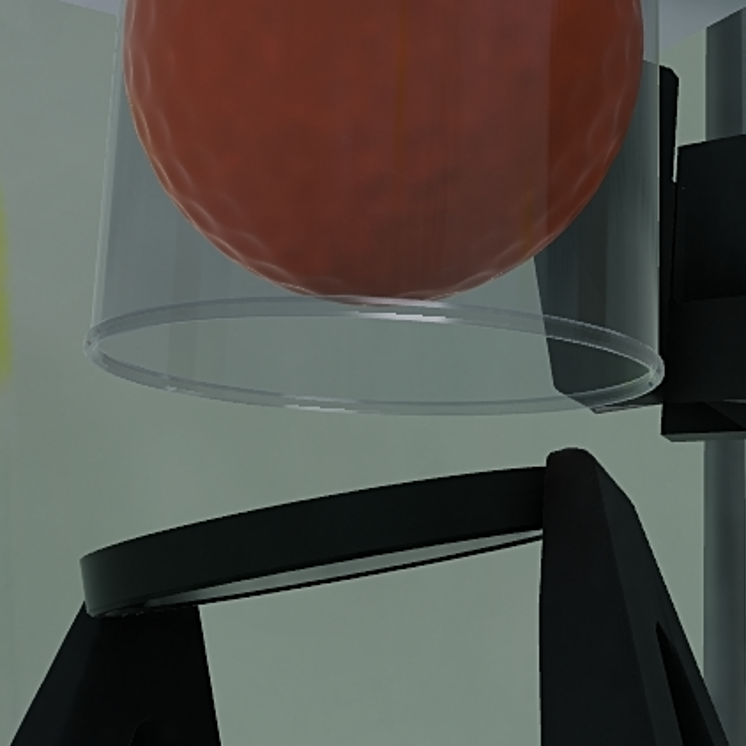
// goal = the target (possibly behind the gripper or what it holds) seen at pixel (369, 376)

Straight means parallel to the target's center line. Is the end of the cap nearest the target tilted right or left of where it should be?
left
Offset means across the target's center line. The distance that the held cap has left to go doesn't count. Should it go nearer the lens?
Yes
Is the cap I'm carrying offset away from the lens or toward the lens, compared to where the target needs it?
It's offset away from the lens.
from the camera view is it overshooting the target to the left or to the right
to the left
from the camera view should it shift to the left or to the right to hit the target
to the right
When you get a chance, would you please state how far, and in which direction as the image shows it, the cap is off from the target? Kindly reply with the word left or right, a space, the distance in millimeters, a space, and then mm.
left 2.9 mm
